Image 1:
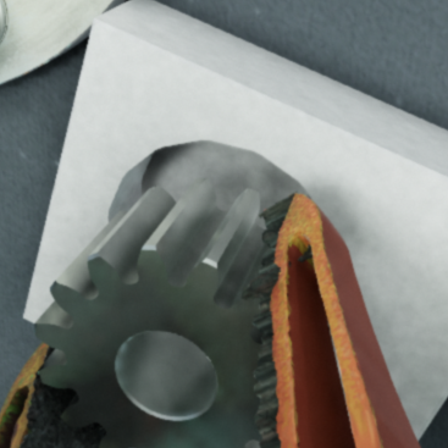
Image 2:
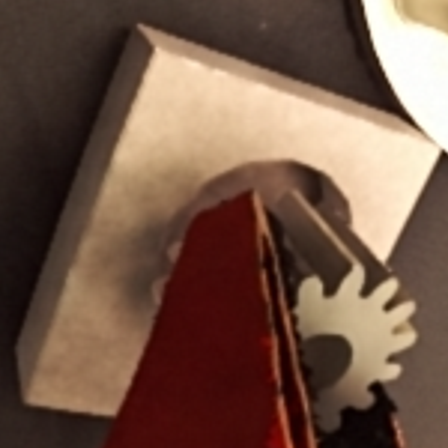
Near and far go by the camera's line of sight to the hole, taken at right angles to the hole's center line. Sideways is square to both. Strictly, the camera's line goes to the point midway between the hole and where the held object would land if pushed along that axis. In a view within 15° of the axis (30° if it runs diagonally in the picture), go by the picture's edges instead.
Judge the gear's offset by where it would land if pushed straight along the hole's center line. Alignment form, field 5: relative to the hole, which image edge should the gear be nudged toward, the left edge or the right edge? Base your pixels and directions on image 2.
Right edge
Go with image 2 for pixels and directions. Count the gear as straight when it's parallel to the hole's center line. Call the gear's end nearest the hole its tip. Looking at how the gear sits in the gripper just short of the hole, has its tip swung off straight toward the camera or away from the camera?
Its tip has swung 4° toward the camera.
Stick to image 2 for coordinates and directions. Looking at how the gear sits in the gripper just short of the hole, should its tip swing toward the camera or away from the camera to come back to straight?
Its tip should swing 4° away from the camera.
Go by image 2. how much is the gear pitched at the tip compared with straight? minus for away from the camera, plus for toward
+4°
